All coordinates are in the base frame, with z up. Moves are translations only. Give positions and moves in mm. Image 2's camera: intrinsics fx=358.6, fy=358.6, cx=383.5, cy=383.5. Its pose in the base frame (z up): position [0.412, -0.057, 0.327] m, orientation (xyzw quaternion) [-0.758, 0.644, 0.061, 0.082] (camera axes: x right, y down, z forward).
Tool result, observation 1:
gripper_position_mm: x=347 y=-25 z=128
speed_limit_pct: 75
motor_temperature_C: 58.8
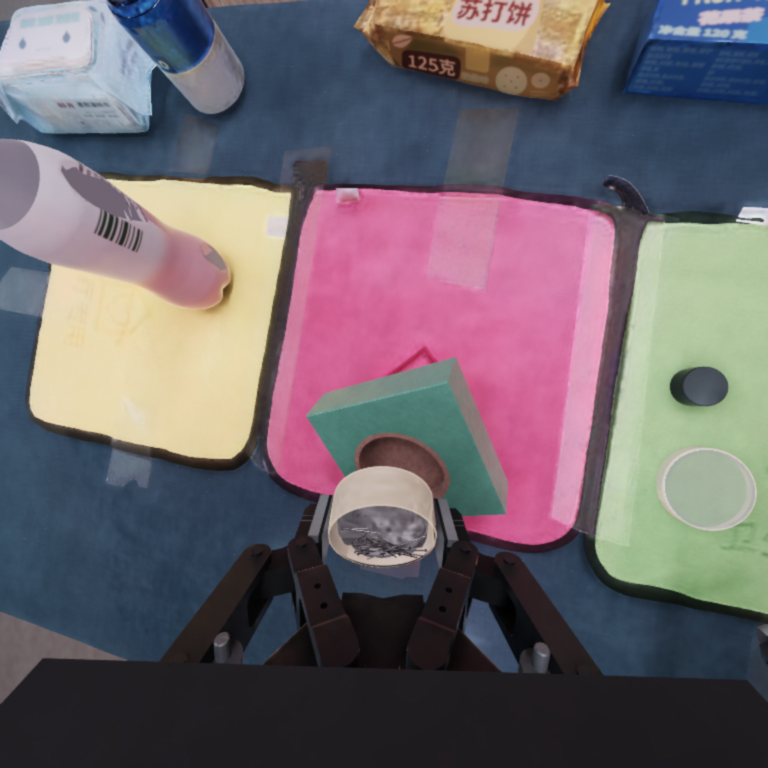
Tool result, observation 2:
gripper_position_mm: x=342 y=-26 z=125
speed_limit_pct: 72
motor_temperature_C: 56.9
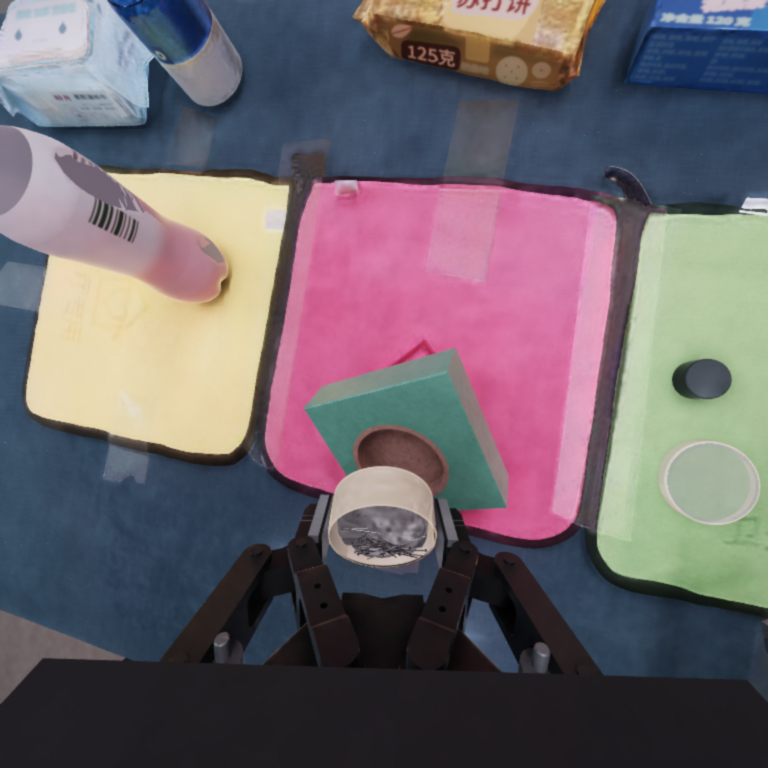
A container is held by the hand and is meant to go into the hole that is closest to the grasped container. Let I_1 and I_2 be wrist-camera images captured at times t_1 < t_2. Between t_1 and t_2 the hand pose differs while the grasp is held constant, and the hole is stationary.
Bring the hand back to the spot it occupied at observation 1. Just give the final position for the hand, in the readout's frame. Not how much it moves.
x=347 y=-25 z=128

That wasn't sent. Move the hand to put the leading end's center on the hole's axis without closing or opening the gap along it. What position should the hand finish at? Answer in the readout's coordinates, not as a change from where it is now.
x=339 y=-26 z=123

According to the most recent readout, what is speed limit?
72%

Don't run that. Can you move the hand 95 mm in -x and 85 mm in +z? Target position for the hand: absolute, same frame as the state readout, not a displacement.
x=247 y=-26 z=210
